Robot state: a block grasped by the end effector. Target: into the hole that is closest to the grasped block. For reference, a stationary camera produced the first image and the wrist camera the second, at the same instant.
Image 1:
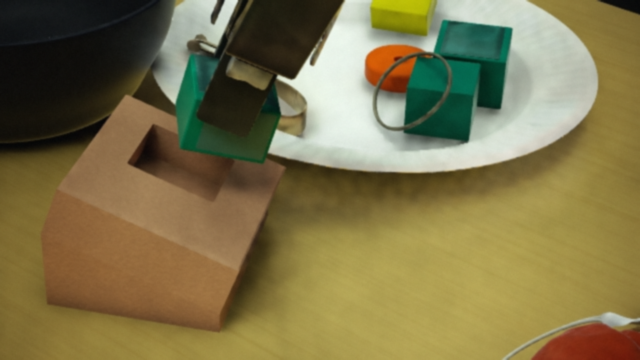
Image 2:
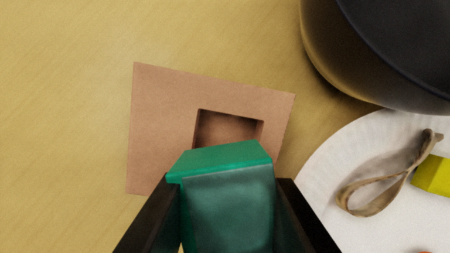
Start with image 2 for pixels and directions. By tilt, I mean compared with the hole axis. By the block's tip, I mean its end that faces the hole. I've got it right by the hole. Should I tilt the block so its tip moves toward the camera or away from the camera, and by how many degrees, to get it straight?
Tip toward the camera, 4.0°
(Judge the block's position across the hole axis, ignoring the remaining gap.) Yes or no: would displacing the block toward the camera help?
Yes
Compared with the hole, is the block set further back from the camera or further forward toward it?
Further back
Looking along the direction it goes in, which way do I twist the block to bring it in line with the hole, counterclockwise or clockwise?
Twist it 20.3° clockwise.
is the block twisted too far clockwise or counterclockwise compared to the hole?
counterclockwise
